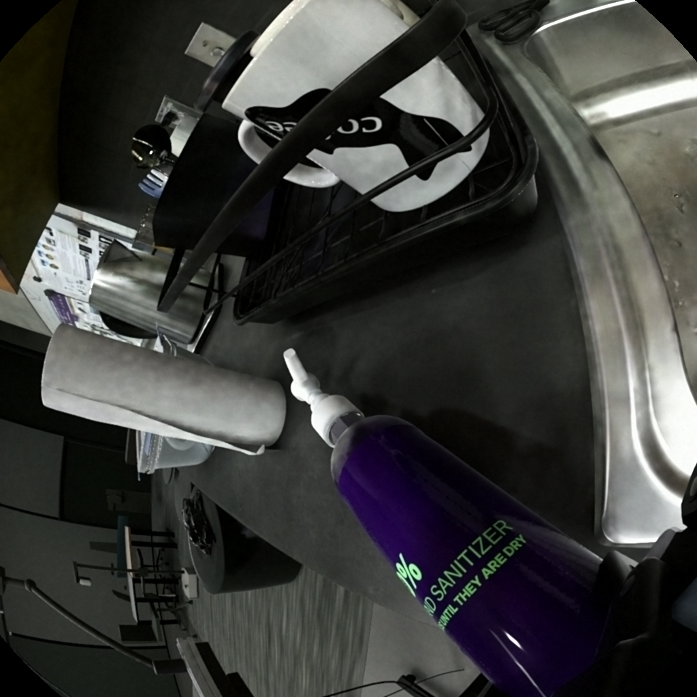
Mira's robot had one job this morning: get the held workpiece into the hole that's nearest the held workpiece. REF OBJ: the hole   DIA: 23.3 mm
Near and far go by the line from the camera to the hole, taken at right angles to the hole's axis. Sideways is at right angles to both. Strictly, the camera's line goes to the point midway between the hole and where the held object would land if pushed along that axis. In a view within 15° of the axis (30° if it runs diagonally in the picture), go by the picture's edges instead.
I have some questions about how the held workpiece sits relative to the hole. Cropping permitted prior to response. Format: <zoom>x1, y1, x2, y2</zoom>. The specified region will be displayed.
<zoom>270, 390, 430, 550</zoom>
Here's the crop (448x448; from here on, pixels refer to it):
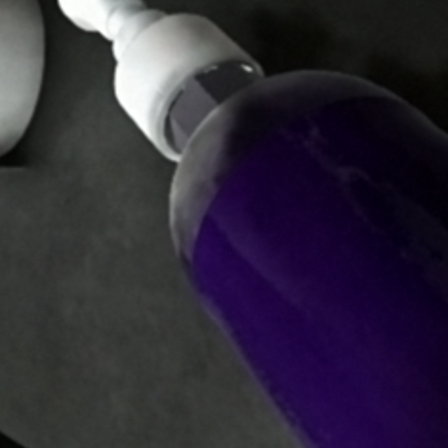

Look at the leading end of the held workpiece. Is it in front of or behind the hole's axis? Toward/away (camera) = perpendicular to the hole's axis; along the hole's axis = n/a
In front

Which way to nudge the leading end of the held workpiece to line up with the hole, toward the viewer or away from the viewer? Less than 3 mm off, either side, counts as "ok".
Away

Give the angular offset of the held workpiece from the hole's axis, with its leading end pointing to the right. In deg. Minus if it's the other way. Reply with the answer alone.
+1

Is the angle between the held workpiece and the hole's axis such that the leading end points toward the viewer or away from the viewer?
Away
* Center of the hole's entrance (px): (212, 111)
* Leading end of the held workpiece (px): (219, 112)
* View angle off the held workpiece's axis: 39 deg
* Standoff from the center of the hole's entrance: 6.0 mm
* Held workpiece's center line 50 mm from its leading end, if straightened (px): (387, 276)
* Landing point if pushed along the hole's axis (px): (203, 95)
